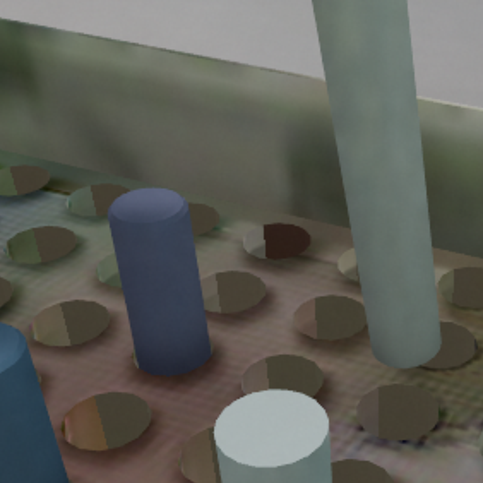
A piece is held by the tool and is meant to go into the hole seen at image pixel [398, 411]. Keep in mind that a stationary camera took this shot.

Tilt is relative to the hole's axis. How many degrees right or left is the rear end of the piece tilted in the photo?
7° left.
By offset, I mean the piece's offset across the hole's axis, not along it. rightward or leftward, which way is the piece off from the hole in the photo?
rightward
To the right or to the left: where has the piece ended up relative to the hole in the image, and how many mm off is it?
To the right, 0.9 mm
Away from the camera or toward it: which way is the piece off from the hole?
away
